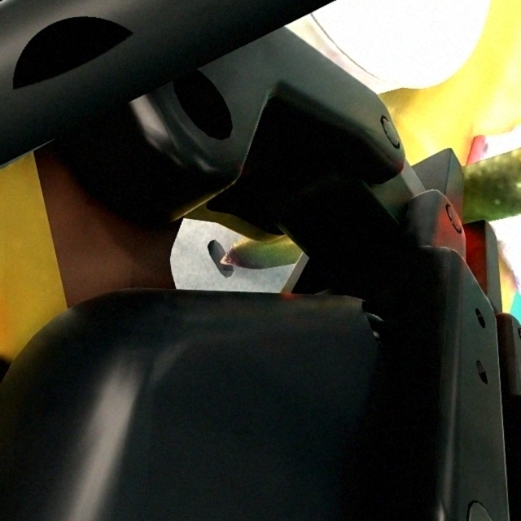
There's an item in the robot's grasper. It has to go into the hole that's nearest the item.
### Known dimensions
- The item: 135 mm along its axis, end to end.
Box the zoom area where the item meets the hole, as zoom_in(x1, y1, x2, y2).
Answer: zoom_in(180, 190, 320, 330)
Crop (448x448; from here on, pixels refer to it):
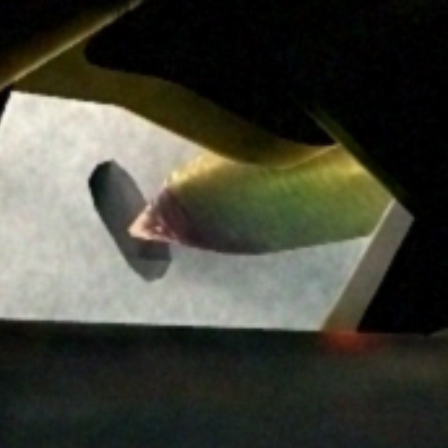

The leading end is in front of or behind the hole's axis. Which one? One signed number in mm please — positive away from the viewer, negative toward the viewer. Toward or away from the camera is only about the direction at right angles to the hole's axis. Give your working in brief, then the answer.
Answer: Leading end at (130, 232), hole at (130, 221)
Gap along the axis ≈ 4.5 mm
Pushed straight in, it lands at (110, 232)
Its miss has a component of 20.5 px toward the viewer
Scale that way ≈ 6.33 px/mm
Offset = 20.5 / 6.33 = 3.2 mm
Answer: -3.2

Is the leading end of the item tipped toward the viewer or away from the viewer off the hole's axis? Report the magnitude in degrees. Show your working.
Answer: Leading end at (130, 232)
30 mm back along its center line: (269, 196)
If it were straight, that would be at (283, 236)
The difference has a component of 12.5 px toward the viewer
At about 6.74 px/mm, that's 12.5 / 6.74 = 1.9 mm
Its back end leans asin(1.9 / 30) = 4° that way, so its leading end points away from the viewer
Answer: away, 4°

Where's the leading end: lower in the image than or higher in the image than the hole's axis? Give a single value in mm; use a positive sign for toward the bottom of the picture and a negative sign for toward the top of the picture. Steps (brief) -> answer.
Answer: Leading end at (130, 232), hole at (130, 221)
Gap along the axis ≈ 4.5 mm
Pushed straight in, it lands at (110, 232)
Its miss has a component of 11.2 px toward the bottom of the picture
Scale that way ≈ 7.7 px/mm
Offset = 11.2 / 7.7 = 1.5 mm
Answer: 1.5

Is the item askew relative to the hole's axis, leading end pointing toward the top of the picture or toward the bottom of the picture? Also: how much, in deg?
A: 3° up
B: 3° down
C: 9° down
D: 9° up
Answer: C
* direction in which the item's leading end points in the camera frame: [-0.58, 0.14, 0.80]
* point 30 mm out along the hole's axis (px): (279, 223)
